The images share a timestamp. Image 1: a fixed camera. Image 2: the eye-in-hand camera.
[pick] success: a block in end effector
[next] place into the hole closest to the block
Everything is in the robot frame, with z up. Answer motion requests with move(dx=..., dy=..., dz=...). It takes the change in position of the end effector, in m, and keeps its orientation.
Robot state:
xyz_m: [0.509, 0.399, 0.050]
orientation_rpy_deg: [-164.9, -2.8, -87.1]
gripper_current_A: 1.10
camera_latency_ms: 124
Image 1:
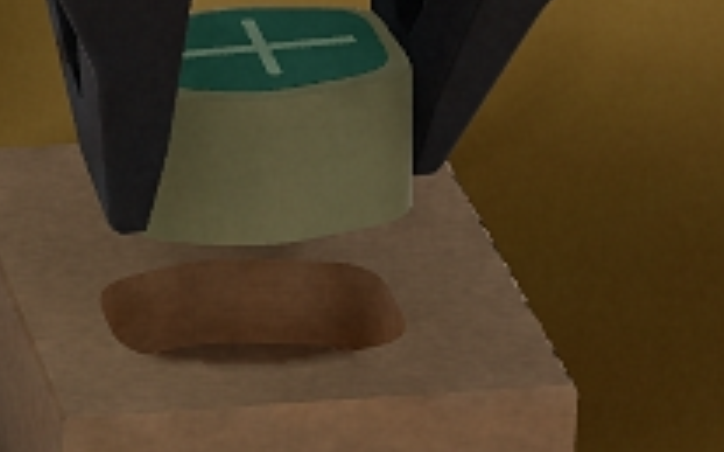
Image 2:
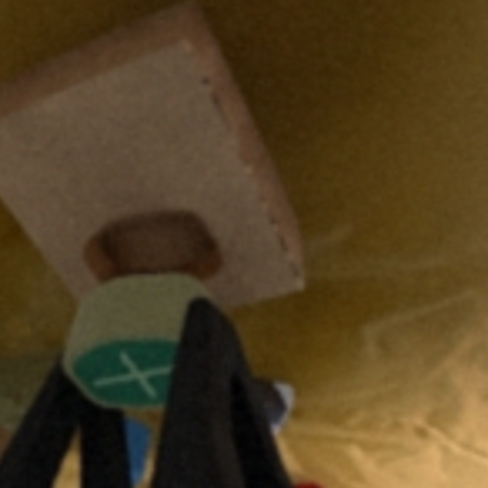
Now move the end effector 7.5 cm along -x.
move(dx=-0.075, dy=0.000, dz=0.000)
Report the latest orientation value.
[-164.9, -2.8, -87.1]
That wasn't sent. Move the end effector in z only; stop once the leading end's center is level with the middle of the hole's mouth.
move(dx=0.000, dy=0.000, dz=-0.015)
